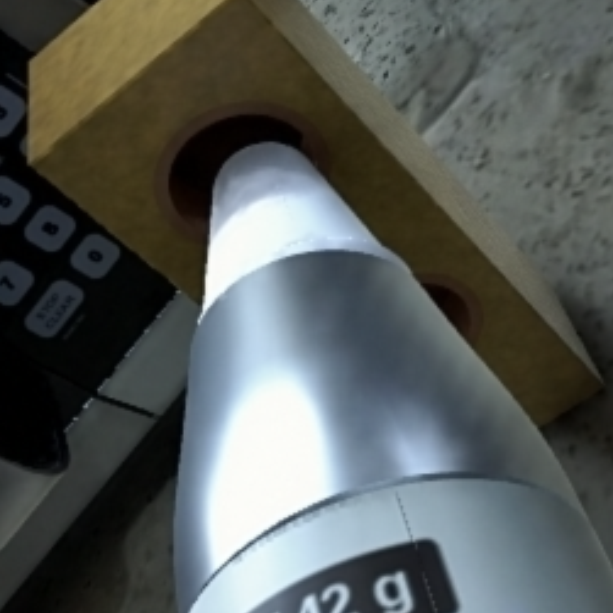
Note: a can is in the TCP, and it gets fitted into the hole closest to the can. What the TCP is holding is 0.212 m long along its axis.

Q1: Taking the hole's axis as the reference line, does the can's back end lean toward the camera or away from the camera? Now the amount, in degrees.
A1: 4° away

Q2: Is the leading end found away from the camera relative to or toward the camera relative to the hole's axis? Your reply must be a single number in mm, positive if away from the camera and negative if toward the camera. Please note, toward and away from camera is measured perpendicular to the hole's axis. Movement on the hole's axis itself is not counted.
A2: -2.1

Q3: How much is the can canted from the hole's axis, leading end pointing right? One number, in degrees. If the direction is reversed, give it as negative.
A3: -1

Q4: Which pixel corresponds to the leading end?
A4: (261, 175)

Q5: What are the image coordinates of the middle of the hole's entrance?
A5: (242, 178)

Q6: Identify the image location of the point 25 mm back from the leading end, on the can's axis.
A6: (288, 265)

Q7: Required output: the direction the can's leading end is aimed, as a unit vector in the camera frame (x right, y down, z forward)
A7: [-0.18, -0.66, 0.73]

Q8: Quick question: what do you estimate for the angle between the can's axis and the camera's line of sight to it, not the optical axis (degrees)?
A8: 38

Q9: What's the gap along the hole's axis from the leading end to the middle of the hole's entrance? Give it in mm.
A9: 3.6 mm

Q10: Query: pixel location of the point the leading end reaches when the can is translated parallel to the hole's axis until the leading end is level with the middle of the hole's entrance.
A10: (258, 164)
